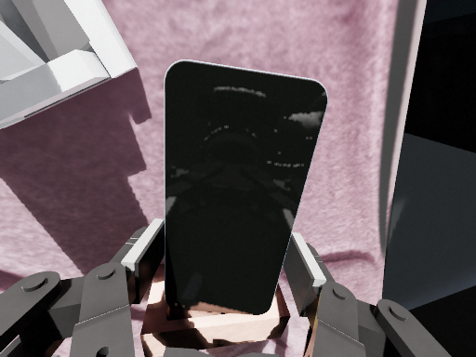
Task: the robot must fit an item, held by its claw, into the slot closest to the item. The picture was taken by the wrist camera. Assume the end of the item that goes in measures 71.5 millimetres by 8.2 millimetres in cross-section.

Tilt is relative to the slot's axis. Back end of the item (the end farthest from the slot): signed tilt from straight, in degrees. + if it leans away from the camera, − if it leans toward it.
7°
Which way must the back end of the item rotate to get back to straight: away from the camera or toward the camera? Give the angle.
Toward the camera, 7°
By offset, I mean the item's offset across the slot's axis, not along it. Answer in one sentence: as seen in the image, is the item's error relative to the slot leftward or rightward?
Its error is leftward.
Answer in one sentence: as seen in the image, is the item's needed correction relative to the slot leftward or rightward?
Its needed correction is rightward.
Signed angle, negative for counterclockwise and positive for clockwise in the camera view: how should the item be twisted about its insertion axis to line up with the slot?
-10°
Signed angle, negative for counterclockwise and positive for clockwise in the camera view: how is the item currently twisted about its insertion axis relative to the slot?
10°
